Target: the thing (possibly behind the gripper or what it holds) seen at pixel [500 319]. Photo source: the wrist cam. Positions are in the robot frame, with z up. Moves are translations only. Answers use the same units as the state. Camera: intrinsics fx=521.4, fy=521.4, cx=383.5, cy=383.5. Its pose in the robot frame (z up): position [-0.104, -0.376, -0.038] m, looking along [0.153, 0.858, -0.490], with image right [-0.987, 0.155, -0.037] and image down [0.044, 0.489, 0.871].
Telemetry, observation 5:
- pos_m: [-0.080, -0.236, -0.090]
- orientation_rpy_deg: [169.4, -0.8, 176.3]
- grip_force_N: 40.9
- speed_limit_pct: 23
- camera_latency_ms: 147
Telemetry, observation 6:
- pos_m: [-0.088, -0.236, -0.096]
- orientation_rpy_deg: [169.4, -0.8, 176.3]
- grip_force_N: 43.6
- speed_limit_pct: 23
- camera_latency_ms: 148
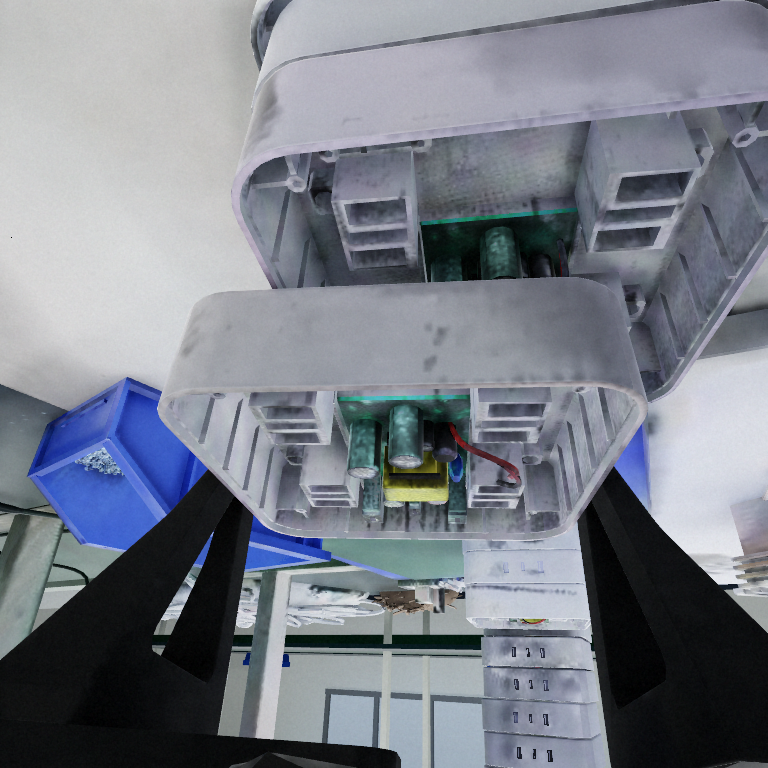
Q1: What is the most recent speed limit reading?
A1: 23%

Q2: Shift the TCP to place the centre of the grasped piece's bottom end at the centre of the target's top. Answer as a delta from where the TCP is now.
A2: [-0.024, -0.031, -0.003]

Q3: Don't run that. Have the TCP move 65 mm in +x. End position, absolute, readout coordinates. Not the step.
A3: [-0.023, -0.236, -0.096]
